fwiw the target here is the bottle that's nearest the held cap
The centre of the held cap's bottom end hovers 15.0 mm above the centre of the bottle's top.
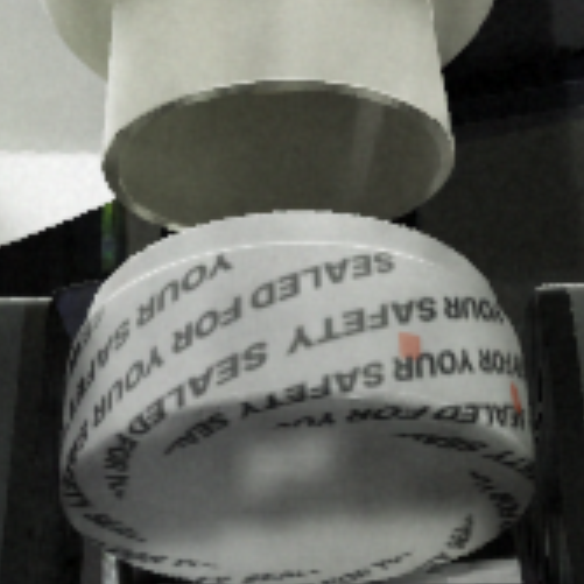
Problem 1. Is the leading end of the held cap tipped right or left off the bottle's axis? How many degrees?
1° right
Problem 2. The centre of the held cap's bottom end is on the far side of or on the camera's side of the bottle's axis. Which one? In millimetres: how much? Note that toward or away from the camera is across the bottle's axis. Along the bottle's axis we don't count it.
1.9 mm to the far side
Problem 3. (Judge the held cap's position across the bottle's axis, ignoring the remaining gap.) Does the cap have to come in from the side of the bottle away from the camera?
Yes
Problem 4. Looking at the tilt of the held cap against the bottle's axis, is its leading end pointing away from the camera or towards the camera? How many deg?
11° away
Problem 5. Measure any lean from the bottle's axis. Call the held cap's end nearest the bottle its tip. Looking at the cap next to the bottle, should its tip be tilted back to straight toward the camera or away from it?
Its tip should be tilted back toward the camera.
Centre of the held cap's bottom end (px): (294, 332)
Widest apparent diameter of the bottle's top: 353 px
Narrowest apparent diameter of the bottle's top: 166 px
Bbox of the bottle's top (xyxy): [101, 80, 454, 247]
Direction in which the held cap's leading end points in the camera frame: [-0.04, -0.86, 0.52]
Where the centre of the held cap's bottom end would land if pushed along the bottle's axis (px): (288, 184)
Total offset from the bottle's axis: 2.1 mm
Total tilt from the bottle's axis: 11°
